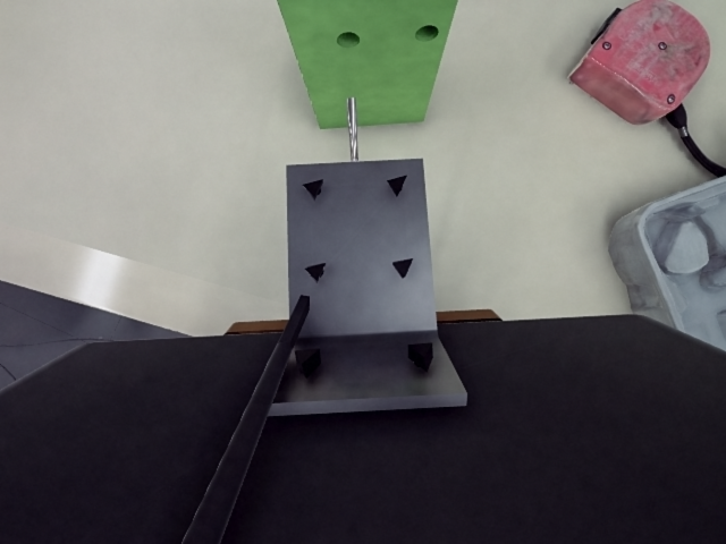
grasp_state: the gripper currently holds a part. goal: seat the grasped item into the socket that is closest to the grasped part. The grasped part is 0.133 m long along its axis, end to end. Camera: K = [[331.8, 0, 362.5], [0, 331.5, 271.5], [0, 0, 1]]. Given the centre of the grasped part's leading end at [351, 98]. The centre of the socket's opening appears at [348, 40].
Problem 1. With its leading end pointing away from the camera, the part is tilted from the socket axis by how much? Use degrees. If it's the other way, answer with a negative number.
-20
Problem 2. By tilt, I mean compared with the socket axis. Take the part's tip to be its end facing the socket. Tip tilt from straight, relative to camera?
20° toward the camera.
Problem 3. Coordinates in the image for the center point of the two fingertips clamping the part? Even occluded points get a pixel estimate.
[362, 302]
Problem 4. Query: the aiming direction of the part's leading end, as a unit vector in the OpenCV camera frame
[-0.05, -0.96, -0.28]
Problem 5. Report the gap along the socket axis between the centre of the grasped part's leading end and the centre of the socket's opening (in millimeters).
23
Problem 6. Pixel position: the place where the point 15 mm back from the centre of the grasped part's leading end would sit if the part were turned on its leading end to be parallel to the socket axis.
[353, 136]
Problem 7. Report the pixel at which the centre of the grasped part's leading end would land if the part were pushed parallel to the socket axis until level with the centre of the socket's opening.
[347, 39]
